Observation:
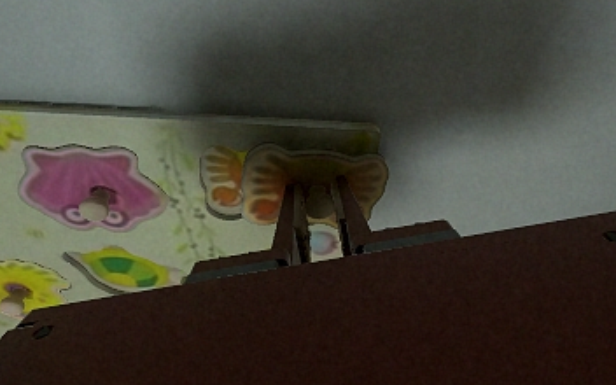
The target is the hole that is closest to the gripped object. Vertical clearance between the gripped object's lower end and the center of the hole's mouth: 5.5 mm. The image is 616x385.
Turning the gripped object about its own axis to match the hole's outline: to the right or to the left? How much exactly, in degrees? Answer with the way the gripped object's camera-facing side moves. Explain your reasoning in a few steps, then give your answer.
Across its leading end, its midline runs from [240, 180] to [379, 192]
Matched to the hole, that would run from [239, 185] to [381, 187]
So it's rolled about 6° to the right
So: left, 6°
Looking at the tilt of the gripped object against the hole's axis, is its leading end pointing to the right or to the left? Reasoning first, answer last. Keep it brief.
Leading end at [312, 186]
10 mm back along its center line: [314, 204]
If it were straight, that would be at [312, 204]
The difference has a component of 2.4 px to the right
At about 2.49 px/mm, that's 2.4 / 2.49 = 1.0 mm
Its back end leans asin(1.0 / 10) = 6° that way, so its leading end points to the left
So: left
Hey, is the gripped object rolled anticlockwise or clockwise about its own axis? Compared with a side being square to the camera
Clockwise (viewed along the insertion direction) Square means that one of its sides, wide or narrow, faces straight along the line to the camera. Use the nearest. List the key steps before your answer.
Across its leading end, its midline runs from [240, 180] to [379, 192]
Square to the camera, that would run from [241, 196] to [382, 177]
So it's rolled about 17° clockwise
So: clockwise
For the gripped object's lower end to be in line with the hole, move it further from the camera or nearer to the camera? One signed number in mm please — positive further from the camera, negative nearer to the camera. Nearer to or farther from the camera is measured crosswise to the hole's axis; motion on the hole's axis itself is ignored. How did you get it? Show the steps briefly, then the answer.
Leading end at [312, 186], hole at [268, 188]
Gap along the axis ≈ 5.5 mm
Pushed straight in, it lands at [311, 177]
Its miss has a component of 13.3 px nearer to the camera
Scale that way ≈ 1.68 px/mm
Offset = 13.3 / 1.68 = 7.9 mm
So: 7.9
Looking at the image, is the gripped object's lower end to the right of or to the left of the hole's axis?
right
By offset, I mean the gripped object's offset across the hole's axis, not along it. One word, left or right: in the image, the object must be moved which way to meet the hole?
left
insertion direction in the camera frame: [0.02, -0.60, 0.80]
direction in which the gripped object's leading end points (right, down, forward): [-0.08, -0.61, 0.79]
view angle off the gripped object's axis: 46°
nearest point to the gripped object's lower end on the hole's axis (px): [267, 197]
